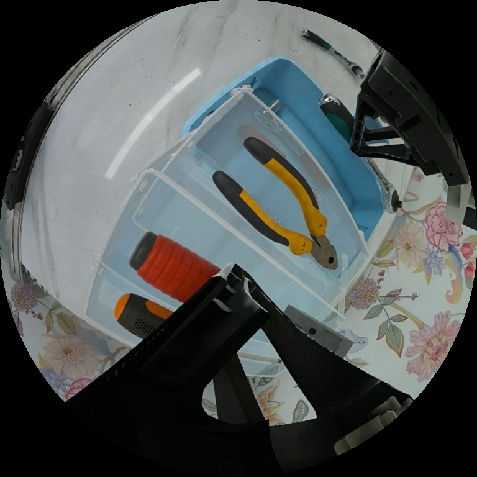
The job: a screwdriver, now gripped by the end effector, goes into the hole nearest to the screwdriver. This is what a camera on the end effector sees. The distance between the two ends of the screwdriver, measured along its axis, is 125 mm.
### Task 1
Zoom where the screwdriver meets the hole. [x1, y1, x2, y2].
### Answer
[250, 290, 350, 390]
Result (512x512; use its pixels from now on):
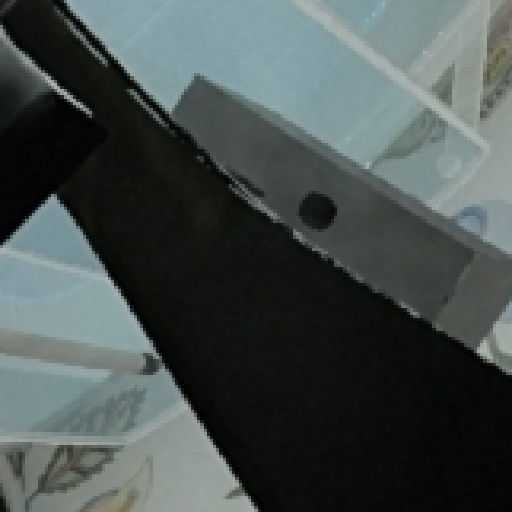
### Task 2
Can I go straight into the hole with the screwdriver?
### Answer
Not yet. Tilt the screwdriver's tail end 11° to the far side, pivoting on its leading end. Shift the screwdriver 9.4 mm to the near side. Then push it straight in.
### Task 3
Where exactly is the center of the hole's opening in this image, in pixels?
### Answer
[317, 211]
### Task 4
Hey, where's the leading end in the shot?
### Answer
[256, 189]
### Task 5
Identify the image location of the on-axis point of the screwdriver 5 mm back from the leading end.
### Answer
[244, 185]
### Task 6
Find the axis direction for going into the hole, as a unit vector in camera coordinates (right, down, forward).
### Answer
[0.75, 0.54, 0.38]
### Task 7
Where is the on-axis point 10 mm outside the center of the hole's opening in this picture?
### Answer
[286, 201]
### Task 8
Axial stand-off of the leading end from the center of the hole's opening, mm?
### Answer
4.7 mm
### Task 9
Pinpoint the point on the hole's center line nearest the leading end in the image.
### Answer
[303, 206]
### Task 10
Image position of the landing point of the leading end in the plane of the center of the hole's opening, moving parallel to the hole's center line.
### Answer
[271, 194]
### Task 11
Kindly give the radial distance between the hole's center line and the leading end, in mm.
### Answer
9.4
